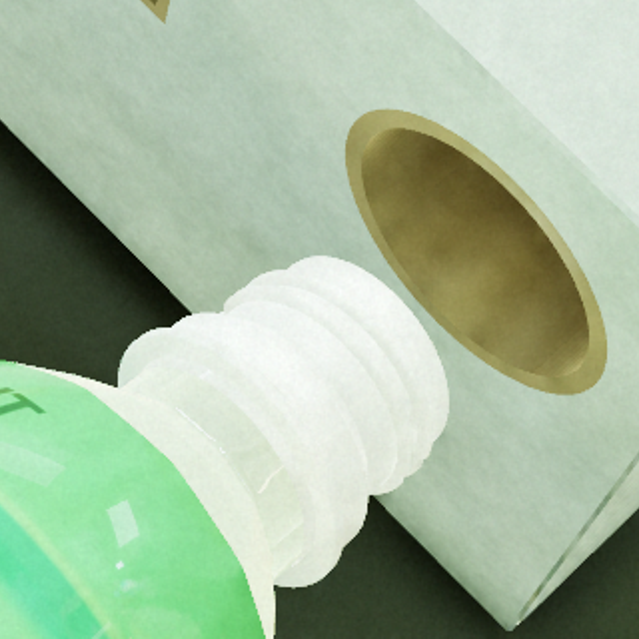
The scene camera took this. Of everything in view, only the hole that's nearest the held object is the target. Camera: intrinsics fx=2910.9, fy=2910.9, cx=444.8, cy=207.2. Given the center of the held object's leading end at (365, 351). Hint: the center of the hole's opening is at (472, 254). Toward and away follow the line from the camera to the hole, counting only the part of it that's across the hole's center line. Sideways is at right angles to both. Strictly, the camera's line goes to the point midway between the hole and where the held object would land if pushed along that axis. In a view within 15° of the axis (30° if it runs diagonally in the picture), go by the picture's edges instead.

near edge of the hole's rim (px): (525, 208)
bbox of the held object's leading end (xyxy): [283, 254, 451, 445]
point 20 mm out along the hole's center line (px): (351, 361)
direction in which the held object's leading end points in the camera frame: [0.65, -0.49, 0.58]

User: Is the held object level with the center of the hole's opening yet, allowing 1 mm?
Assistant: no
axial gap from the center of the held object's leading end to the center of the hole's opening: 17.8 mm
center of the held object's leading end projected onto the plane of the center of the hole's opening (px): (473, 256)

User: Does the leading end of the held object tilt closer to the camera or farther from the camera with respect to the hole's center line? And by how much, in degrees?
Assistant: farther, 10°

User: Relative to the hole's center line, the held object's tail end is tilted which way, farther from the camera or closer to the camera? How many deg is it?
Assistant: closer, 10°
